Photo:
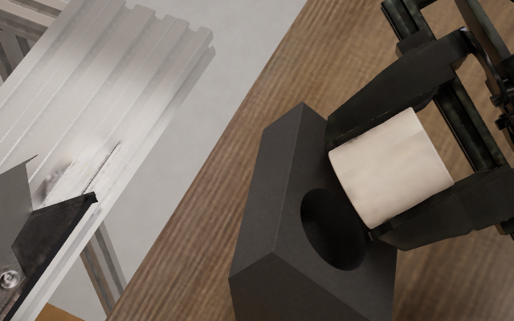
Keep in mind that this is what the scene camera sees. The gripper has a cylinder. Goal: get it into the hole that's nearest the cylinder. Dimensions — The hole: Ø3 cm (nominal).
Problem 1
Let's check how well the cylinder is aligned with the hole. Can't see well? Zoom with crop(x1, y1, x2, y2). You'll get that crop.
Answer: crop(220, 61, 480, 321)
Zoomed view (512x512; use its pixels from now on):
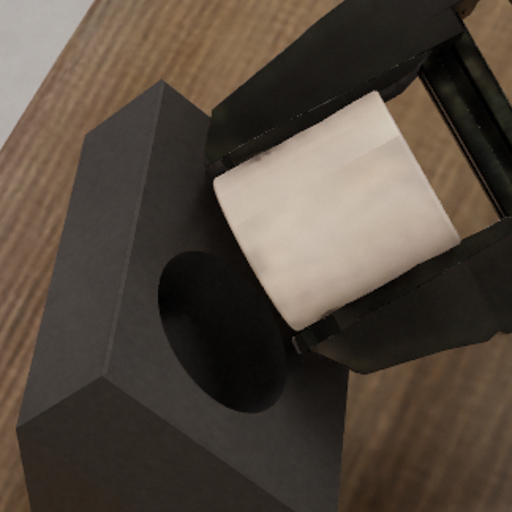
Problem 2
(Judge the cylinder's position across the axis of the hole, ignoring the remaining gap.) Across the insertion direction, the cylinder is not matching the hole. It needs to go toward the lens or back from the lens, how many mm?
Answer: Toward the lens, 3 mm.
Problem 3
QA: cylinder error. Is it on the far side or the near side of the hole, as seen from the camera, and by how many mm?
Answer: Far side, 3 mm
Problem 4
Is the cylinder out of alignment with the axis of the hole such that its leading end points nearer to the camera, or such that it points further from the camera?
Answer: nearer
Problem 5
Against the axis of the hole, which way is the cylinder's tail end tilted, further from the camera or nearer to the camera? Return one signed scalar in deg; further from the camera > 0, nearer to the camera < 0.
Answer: 28
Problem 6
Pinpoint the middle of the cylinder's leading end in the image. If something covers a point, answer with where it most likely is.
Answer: (254, 255)
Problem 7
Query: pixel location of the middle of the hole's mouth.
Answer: (223, 330)
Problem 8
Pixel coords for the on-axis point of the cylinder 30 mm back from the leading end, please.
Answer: (414, 167)
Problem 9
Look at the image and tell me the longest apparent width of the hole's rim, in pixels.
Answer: 178 px
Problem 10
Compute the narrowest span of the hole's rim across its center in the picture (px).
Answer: 104 px
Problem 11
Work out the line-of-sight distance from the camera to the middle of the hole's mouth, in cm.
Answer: 32.8 cm
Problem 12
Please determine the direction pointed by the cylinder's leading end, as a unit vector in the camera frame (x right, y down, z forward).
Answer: [-0.86, 0.48, 0.16]
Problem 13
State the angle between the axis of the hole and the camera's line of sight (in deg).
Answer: 54°
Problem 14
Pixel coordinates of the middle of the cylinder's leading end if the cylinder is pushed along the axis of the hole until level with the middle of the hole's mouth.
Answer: (207, 285)
